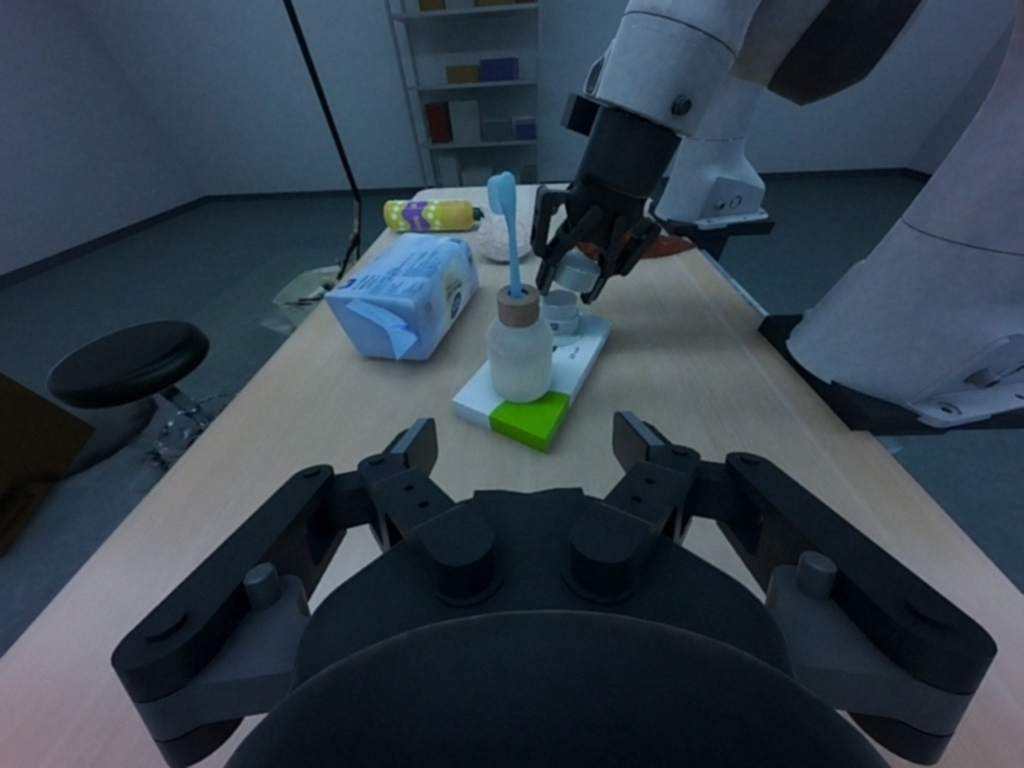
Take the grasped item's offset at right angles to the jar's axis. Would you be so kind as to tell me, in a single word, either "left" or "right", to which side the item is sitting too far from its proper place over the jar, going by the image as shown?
right
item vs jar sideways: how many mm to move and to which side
11.9 mm, left
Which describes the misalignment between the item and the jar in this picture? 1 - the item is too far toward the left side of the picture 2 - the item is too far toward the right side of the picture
2
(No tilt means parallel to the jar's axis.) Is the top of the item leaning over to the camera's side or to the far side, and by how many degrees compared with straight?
To the far side, 4 degrees.
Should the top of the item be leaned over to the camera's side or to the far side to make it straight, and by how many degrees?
To the camera's side, 4 degrees.
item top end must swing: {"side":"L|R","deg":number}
{"side":"L","deg":18}
